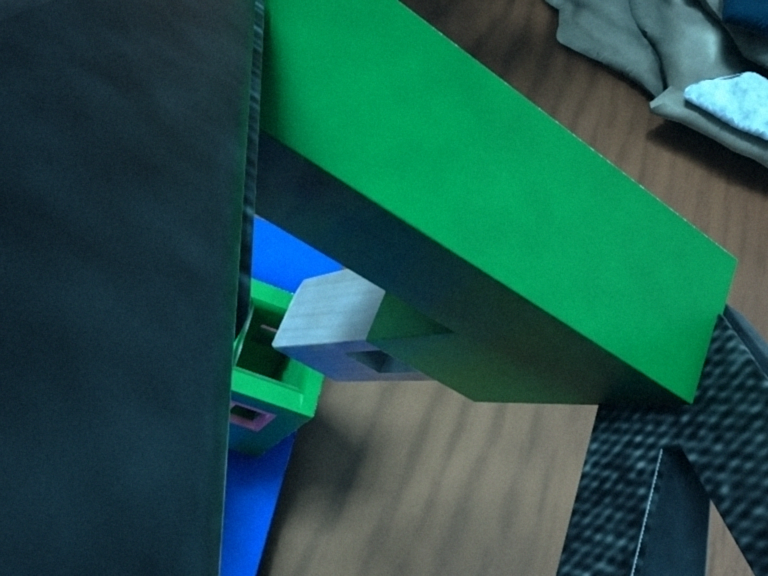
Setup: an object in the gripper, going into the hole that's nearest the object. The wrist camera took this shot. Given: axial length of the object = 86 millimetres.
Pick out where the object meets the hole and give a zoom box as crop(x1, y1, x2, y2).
crop(120, 110, 520, 510)
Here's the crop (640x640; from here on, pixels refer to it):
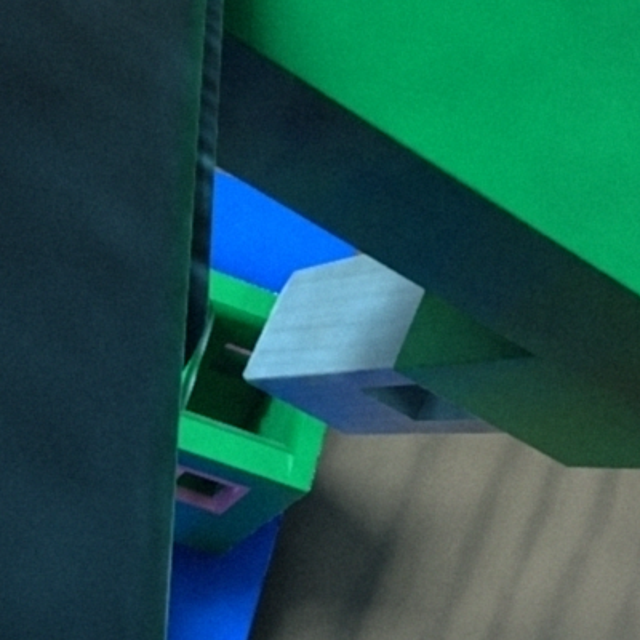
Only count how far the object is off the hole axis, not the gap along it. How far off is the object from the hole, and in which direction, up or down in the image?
6.6 mm down
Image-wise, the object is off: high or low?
Low
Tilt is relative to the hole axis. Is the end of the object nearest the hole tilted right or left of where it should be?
left
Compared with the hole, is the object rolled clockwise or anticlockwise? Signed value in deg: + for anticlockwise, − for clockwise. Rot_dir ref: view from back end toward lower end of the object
-5
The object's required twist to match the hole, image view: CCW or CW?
CCW
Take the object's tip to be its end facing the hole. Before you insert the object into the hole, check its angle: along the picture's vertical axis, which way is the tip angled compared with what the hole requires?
Up
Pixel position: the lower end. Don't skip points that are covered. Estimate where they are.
(299, 355)
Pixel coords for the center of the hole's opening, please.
(252, 376)
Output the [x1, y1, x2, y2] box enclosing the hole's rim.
[178, 303, 322, 450]
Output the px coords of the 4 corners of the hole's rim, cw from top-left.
(213, 303), (322, 343), (292, 450), (178, 411)
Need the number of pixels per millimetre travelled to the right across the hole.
7.2
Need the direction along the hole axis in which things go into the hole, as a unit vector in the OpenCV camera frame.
[-0.36, 0.34, 0.87]
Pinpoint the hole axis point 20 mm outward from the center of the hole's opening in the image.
(293, 330)
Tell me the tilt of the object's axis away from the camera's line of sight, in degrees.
25°
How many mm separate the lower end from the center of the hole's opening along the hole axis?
30.0 mm
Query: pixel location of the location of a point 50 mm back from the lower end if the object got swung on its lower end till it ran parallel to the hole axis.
(465, 183)
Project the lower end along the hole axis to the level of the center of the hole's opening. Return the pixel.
(236, 421)
